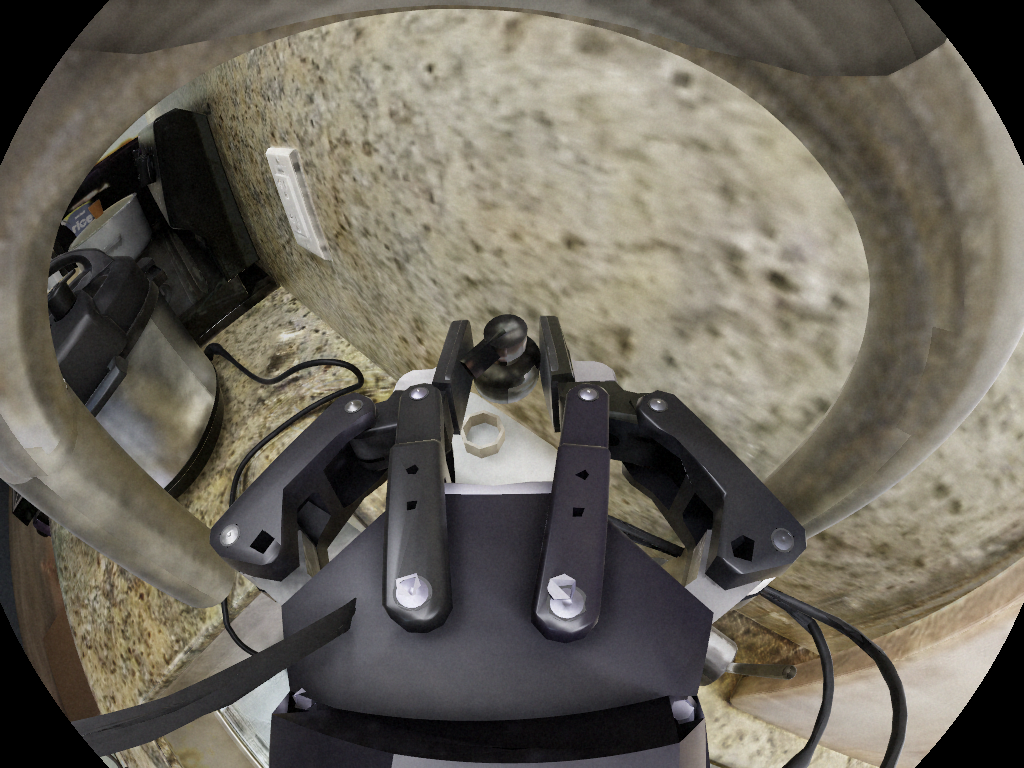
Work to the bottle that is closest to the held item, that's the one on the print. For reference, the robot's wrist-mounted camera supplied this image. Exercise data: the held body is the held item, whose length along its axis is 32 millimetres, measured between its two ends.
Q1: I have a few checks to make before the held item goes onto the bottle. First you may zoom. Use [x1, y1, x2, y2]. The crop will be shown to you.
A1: [380, 270, 640, 530]
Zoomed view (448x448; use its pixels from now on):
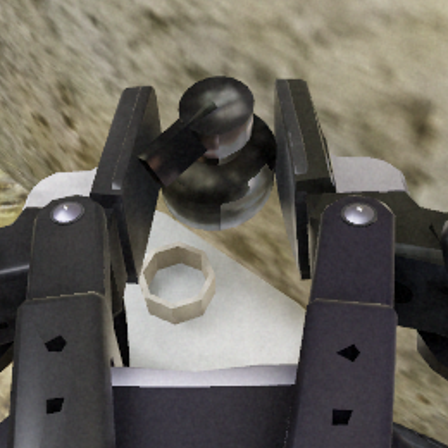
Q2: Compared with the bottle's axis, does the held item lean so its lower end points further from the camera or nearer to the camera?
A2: further
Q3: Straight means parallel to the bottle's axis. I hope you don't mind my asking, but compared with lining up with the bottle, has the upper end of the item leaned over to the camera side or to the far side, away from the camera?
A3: Camera side
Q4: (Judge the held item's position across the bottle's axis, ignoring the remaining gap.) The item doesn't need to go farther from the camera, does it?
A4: No, it doesn't.
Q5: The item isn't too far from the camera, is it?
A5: Yes, it is.
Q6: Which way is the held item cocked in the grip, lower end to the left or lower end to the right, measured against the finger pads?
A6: left
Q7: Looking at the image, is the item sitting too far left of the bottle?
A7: No
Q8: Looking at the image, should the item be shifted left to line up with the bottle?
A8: Yes
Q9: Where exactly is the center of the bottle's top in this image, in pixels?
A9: (175, 273)
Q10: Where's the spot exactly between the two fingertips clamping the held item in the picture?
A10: (217, 130)
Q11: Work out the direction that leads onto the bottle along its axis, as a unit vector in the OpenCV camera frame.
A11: [0.01, 0.61, 0.79]
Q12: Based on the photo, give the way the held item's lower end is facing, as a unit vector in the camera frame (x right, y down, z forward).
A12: [0.00, 0.46, 0.89]
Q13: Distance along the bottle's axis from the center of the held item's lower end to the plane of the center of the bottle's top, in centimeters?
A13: 2.83 cm
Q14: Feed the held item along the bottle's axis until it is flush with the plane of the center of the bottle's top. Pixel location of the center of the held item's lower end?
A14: (219, 251)
